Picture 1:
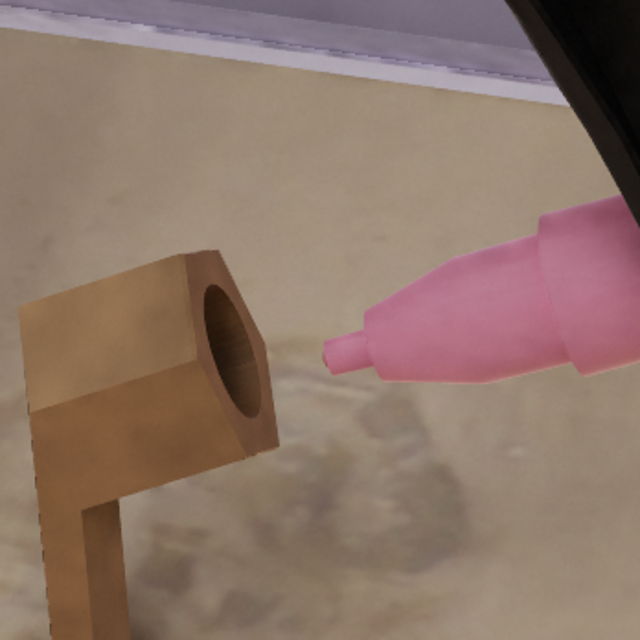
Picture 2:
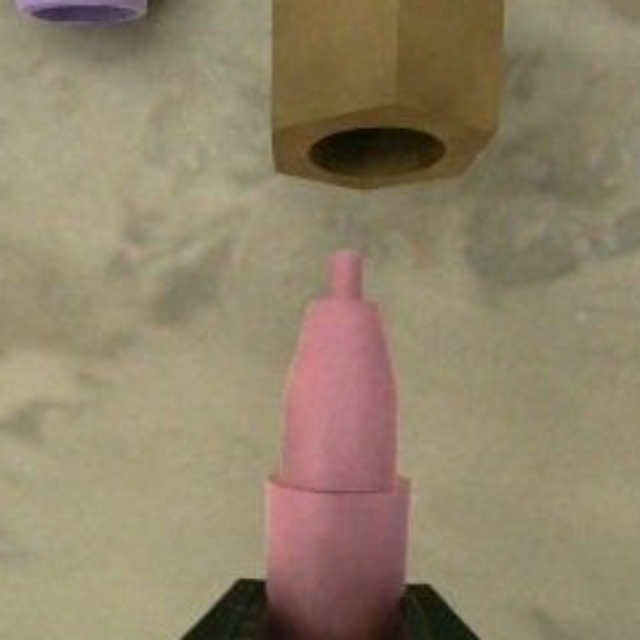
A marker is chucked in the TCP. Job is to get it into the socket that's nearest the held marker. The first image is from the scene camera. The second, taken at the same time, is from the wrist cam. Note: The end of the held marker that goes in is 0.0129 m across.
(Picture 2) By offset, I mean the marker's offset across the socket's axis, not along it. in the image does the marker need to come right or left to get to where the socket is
right

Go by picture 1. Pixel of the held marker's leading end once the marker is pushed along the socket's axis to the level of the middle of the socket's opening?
[240, 386]

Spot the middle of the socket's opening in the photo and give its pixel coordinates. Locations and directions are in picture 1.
[232, 351]

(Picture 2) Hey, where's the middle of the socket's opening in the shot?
[375, 154]

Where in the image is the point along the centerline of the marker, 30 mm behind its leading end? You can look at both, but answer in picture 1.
[557, 297]

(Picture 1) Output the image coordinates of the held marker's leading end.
[322, 360]

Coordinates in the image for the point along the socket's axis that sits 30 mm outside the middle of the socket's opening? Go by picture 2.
[369, 394]

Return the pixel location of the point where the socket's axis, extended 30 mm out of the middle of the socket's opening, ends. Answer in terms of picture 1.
[460, 278]

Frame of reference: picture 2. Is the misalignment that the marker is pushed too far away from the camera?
Yes

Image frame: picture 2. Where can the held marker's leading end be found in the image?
[345, 248]

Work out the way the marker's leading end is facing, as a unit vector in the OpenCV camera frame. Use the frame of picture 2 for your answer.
[0.02, -0.99, -0.15]

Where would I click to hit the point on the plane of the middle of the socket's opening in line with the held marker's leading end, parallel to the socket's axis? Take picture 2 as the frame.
[347, 163]

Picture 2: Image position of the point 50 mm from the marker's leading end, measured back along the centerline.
[334, 609]

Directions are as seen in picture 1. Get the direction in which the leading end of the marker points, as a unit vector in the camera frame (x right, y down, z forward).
[-0.94, 0.25, 0.24]

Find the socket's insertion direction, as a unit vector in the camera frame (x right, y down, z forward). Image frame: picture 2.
[0.02, -1.00, -0.10]

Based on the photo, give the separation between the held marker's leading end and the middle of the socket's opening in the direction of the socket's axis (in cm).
1.08 cm

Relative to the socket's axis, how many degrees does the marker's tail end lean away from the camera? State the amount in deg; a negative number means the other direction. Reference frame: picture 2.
3

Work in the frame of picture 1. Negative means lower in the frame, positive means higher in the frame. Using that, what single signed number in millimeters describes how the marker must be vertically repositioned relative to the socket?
+4.3 mm

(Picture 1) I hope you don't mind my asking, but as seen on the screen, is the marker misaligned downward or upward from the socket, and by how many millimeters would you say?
Downward, 4.3 mm

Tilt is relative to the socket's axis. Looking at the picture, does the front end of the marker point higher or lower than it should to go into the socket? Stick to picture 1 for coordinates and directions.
higher
